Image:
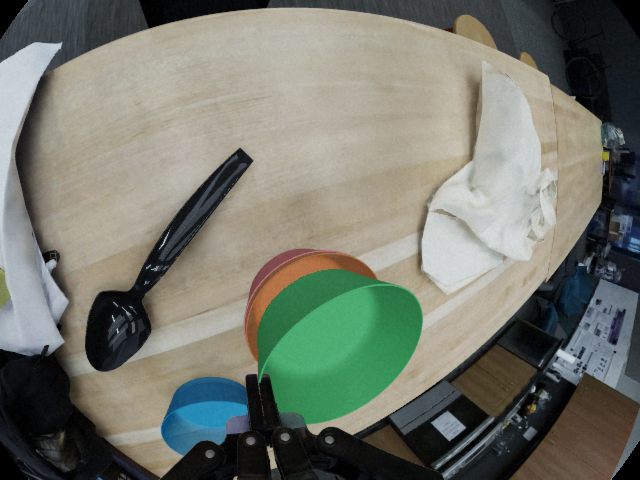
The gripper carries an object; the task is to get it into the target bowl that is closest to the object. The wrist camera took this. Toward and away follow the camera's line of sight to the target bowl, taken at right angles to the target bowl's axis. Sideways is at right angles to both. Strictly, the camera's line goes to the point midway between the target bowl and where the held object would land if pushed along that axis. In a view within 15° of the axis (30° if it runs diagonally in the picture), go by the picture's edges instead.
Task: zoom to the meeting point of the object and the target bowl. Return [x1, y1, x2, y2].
[190, 180, 430, 420]
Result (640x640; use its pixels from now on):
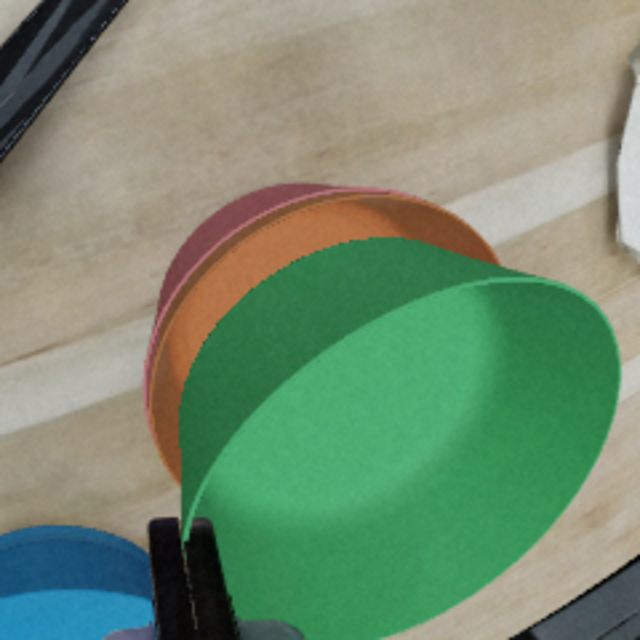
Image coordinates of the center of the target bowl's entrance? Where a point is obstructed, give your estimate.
(349,384)
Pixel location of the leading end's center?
(344,388)
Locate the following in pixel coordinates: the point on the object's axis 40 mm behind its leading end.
(416,480)
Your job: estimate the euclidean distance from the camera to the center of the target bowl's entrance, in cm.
21.1 cm
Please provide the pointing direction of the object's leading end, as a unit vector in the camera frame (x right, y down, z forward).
[-0.44, -0.32, 0.84]
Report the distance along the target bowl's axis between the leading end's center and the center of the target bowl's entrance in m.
0.0089 m
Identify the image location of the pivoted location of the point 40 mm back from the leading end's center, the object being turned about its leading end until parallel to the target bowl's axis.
(410,472)
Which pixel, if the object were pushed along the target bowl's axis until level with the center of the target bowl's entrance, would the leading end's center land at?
(332,373)
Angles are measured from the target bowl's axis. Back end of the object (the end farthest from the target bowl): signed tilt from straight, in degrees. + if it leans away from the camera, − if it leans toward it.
6°
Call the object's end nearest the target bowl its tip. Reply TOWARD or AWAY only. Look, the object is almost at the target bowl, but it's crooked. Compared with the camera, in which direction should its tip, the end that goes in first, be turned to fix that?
AWAY
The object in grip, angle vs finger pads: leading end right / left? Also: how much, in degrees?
left, 10°
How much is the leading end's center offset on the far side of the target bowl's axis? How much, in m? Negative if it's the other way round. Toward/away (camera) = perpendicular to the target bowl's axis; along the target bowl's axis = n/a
-0.0074
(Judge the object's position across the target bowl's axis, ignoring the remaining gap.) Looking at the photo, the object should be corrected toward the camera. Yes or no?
No
